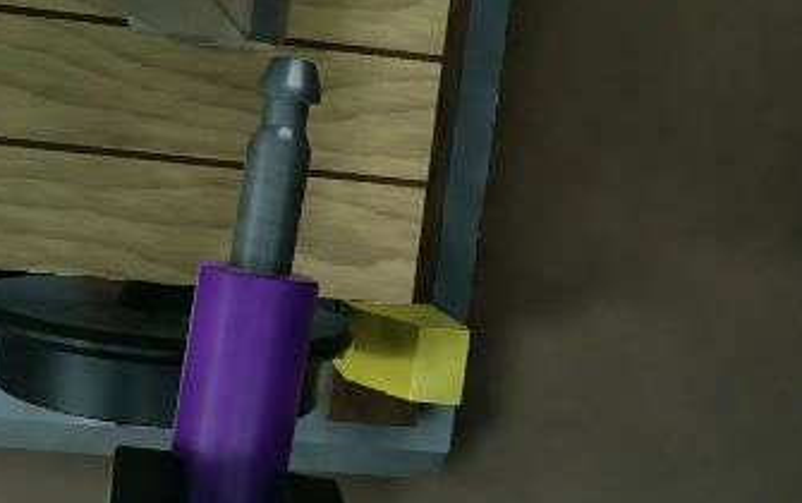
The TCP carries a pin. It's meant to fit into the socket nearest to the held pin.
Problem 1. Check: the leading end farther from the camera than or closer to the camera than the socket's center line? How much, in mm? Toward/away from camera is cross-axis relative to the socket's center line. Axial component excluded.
Unclear from this view: probably between 10.0 mm closer and 3.0 mm farther. I'd look again from closer, or from another side.
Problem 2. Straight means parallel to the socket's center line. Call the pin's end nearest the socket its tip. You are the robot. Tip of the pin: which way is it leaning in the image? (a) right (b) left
a
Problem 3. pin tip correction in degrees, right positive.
-3
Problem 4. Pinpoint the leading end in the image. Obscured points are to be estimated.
[294, 60]
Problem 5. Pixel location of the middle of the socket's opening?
[206, 39]
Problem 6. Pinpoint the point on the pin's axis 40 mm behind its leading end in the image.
[224, 478]
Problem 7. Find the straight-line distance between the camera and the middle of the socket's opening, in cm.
11.1 cm
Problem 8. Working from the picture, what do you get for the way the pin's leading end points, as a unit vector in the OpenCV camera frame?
[0.16, -0.98, -0.11]
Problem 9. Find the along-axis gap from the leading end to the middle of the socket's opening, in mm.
1.2 mm
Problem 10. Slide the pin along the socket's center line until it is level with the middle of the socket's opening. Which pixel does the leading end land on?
[295, 47]
